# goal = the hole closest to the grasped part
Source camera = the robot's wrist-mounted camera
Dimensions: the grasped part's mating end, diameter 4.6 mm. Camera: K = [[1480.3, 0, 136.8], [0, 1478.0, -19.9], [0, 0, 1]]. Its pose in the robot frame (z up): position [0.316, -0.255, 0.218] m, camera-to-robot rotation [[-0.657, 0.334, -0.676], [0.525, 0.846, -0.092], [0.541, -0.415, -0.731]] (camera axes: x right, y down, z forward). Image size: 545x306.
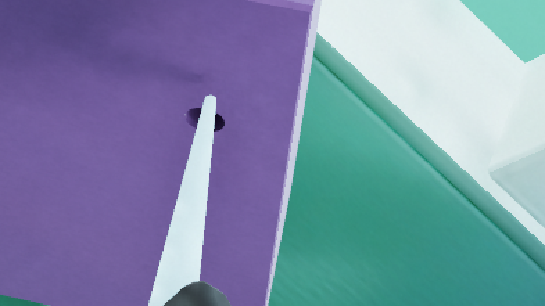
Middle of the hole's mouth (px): [204, 119]
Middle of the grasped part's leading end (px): [210, 99]
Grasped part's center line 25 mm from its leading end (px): [180, 265]
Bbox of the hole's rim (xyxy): [184, 107, 224, 131]
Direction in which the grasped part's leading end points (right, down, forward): [0.17, -0.66, 0.73]
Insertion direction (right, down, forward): [0.23, -0.76, 0.60]
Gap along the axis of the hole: 3 mm
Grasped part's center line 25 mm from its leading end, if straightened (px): [165, 283]
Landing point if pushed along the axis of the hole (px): [215, 79]
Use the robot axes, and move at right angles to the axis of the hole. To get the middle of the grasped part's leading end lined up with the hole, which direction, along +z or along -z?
-z
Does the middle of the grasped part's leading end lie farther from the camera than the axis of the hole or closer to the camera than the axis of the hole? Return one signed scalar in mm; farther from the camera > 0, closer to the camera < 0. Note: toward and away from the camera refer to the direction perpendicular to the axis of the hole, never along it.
-9
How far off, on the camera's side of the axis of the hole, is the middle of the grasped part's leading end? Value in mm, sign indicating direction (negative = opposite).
9
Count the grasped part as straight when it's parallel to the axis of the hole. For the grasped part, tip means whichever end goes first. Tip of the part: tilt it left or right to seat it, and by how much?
Right by 2°
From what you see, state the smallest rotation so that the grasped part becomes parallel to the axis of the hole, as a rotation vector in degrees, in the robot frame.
[-6, 8, 3]
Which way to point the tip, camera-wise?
Toward the camera.
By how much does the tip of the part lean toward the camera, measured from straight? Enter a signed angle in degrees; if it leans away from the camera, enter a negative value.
-10°
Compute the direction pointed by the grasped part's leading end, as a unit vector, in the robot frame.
[-0.83, -0.54, -0.17]
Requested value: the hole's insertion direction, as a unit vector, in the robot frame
[-0.81, -0.58, 0.00]
